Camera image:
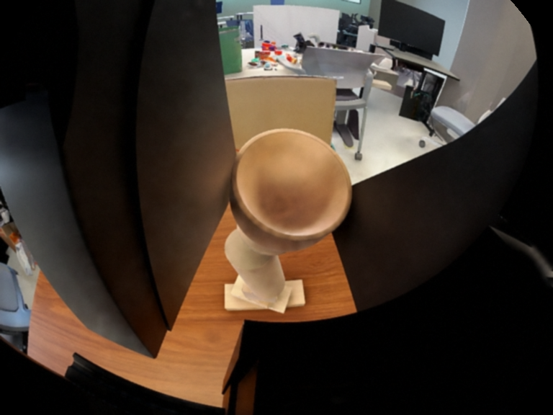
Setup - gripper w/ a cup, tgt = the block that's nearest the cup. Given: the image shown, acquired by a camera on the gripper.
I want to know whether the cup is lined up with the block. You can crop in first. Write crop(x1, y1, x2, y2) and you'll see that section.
crop(170, 100, 370, 300)
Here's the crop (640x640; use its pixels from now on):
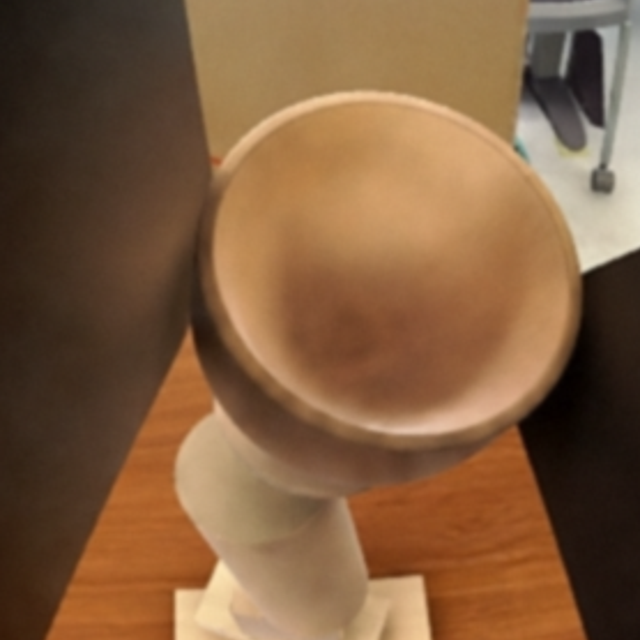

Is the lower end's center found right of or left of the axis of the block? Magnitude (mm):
right, 14.8 mm

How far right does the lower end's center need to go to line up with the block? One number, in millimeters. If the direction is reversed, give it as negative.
-14.8

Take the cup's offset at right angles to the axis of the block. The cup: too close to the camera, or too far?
Too far

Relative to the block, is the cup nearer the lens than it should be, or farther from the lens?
Farther

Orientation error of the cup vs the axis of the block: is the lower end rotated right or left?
left

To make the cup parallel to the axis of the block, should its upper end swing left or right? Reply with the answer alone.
left

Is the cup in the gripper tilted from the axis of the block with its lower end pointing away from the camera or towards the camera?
away

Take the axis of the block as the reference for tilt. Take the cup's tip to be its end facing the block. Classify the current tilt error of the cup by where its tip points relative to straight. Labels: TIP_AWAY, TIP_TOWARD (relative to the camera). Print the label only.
TIP_AWAY

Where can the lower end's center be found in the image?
(321, 390)

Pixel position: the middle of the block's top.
(253, 467)

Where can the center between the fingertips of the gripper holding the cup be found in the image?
(359, 288)

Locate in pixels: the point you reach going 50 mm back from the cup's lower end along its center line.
(388, 277)

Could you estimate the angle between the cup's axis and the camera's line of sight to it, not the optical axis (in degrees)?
18°

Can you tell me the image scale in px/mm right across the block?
5.1

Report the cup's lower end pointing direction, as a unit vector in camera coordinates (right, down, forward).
[-0.19, 0.33, 0.92]

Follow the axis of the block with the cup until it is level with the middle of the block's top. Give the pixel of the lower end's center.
(322, 421)

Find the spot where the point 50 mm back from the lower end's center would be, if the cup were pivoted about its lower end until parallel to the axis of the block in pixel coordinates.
(317, 184)
